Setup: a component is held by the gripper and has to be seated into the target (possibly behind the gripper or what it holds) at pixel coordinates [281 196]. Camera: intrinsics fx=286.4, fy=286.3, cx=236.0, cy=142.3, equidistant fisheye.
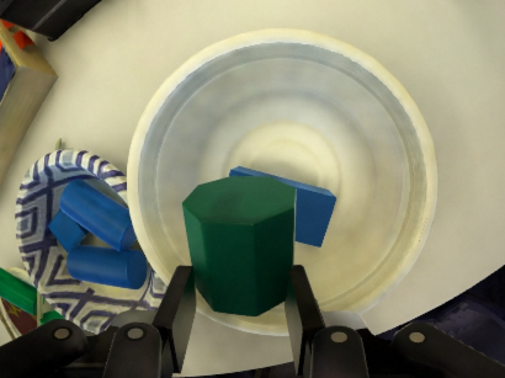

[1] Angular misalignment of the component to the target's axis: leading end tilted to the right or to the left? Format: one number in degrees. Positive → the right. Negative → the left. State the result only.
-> 3
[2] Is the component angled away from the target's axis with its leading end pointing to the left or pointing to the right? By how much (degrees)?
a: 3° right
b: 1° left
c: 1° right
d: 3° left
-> a
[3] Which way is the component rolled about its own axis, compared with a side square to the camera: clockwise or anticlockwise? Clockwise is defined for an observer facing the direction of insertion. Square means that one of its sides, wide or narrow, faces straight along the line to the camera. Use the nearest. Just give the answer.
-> anticlockwise
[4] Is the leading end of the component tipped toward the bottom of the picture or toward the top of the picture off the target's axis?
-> up
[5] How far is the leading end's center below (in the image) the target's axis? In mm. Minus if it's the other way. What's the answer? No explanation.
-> 8.6
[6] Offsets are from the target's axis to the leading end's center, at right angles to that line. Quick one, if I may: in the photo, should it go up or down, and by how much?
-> Up, 8.6 mm
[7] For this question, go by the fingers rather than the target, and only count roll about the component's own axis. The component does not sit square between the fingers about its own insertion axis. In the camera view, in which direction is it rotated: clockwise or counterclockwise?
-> Counterclockwise
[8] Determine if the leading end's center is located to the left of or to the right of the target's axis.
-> left
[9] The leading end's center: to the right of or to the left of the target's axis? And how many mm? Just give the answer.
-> left, 12.4 mm
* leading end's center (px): (252, 217)
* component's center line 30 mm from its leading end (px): (237, 259)
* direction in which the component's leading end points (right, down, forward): [0.23, -0.25, 0.94]
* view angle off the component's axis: 31°
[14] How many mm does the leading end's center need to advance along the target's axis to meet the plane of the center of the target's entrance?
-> Unclear from nearly end-on: roughly 0 to 14 mm. A look from the side would help.
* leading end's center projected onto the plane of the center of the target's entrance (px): (254, 214)
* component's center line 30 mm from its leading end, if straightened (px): (241, 241)
